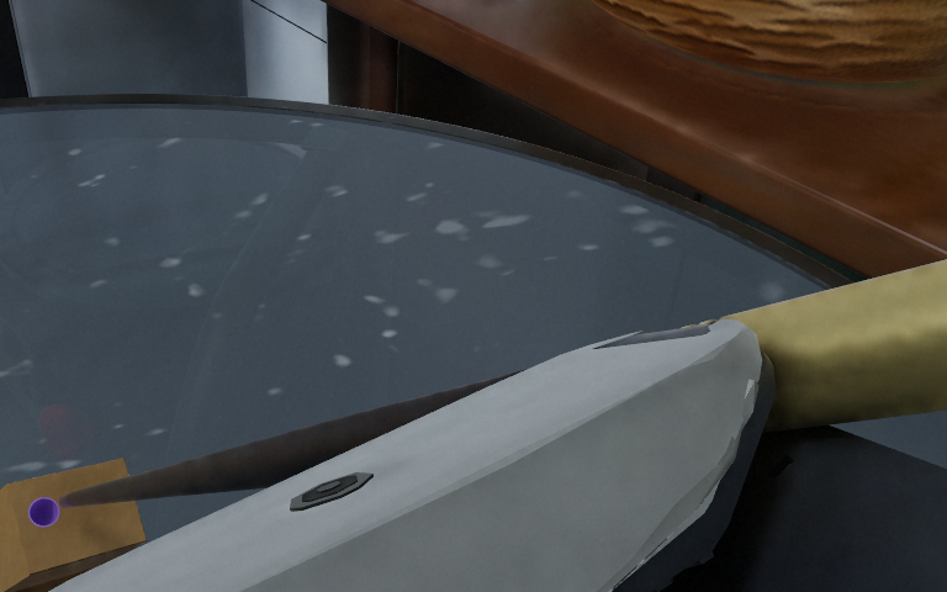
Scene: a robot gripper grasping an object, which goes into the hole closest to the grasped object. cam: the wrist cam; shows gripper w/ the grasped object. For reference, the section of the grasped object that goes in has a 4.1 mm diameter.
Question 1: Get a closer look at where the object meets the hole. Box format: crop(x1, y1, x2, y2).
crop(20, 430, 150, 560)
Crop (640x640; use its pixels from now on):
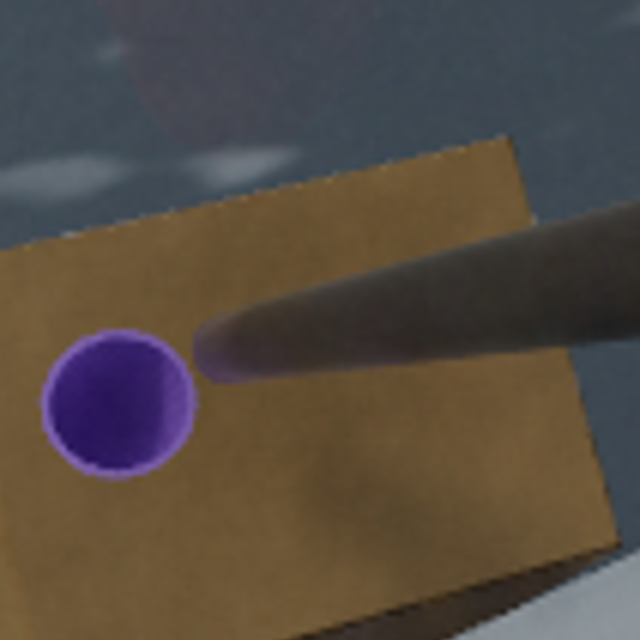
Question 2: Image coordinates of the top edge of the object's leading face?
[235, 311]
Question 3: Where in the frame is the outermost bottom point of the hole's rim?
[103, 469]
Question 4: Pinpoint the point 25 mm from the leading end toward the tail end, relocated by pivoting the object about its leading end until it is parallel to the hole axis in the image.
[407, 211]
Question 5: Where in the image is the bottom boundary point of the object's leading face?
[215, 384]
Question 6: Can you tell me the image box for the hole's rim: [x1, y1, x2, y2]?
[50, 338, 187, 469]
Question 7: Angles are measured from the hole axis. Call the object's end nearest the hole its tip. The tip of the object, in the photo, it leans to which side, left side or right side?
right
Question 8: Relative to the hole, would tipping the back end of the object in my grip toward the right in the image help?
Yes
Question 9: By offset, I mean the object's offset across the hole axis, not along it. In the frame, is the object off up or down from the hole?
up
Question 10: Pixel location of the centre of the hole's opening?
[119, 403]
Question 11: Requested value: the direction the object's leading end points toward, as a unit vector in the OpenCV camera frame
[-0.59, 0.22, 0.78]
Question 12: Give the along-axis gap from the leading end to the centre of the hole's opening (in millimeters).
7.0
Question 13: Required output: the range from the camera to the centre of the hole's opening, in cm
26.3 cm
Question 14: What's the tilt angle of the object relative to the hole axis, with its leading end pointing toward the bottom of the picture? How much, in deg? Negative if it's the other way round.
-12
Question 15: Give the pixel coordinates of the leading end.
[225, 347]
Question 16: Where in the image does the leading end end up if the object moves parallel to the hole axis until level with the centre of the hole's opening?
[179, 382]
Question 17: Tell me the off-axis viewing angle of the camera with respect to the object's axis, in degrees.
13
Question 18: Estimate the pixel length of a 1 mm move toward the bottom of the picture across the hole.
19.8
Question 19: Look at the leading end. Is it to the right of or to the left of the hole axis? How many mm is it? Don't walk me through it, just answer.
2.6 mm right
